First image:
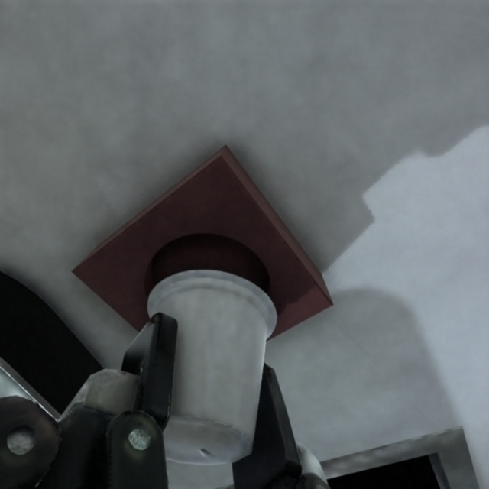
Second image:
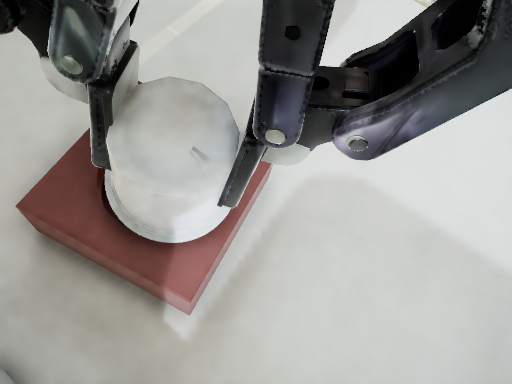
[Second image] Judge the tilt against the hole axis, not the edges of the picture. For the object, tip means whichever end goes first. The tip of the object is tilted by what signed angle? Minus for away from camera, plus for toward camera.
-14°
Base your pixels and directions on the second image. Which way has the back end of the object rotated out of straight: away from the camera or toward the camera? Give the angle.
Toward the camera, 14°
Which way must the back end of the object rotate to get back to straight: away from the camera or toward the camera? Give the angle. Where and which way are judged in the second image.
Away from the camera, 14°
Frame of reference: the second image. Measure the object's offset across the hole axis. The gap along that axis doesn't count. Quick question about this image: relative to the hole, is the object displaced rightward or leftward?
It's displaced rightward.
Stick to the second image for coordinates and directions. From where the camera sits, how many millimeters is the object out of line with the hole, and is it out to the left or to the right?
4.1 mm, to the right
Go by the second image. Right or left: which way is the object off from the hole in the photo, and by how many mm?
Right, 4.1 mm
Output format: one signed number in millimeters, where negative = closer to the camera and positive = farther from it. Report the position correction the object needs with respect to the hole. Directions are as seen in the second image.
5.3
